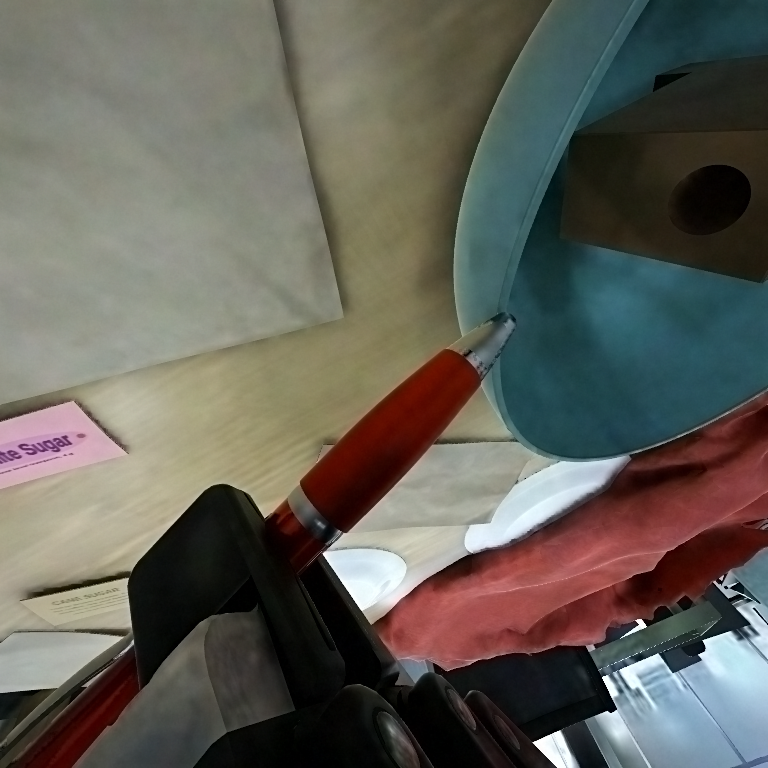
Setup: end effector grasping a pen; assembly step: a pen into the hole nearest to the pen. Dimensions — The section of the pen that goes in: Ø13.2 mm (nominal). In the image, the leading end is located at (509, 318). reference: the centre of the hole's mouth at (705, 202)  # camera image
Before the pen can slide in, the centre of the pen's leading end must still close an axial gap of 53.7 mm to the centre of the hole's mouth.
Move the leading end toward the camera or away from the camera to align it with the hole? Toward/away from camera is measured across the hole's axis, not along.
Toward
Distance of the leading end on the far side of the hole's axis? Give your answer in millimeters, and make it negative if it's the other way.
5.2
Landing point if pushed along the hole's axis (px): (677, 211)
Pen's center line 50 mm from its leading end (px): (332, 497)
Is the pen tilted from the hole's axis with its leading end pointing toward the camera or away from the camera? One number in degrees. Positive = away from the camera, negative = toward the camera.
-3
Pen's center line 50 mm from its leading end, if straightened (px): (296, 454)
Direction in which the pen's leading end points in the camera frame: [0.71, -0.69, 0.16]
